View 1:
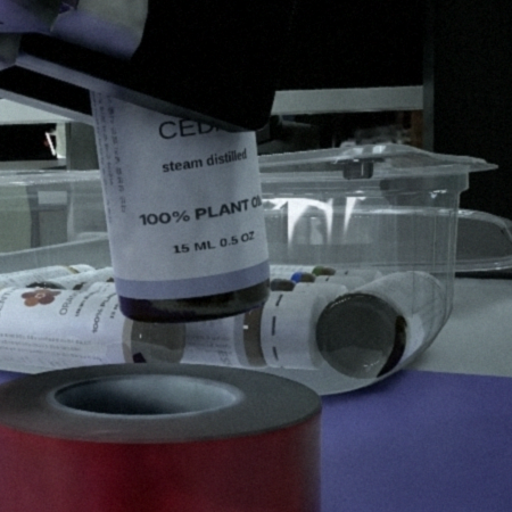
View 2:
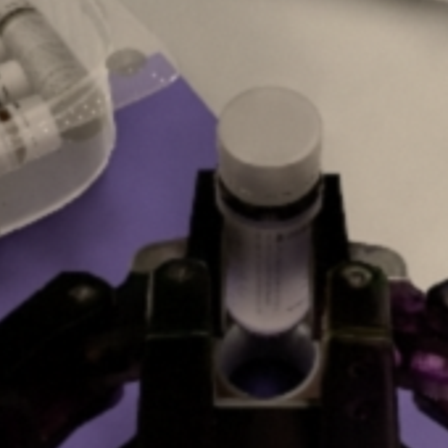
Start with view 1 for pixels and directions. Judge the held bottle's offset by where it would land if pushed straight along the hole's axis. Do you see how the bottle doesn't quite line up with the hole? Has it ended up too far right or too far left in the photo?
It's ended up too far right.
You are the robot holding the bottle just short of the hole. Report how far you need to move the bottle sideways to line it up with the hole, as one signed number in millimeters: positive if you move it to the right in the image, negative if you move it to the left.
-8 mm
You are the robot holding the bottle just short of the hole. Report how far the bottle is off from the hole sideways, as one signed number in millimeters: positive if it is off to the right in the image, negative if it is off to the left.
+8 mm
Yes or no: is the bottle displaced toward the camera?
No
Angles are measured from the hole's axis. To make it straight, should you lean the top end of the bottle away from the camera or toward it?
away
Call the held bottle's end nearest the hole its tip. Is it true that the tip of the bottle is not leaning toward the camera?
Yes
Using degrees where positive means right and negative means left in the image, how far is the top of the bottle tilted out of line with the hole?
-6°
